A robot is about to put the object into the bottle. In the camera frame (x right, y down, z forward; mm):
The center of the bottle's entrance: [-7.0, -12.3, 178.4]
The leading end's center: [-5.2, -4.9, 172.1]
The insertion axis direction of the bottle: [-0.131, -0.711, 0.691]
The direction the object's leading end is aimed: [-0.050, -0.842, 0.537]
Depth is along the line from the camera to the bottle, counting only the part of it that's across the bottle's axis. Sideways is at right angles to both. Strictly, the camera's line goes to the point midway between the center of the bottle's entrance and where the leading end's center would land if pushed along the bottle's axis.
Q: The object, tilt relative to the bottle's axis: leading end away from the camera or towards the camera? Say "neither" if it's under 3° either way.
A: towards
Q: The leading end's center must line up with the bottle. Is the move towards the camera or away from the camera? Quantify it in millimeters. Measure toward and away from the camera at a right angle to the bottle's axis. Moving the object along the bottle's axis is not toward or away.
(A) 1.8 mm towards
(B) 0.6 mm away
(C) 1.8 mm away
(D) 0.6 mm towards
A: D
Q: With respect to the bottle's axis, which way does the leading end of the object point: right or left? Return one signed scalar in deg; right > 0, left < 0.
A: +6
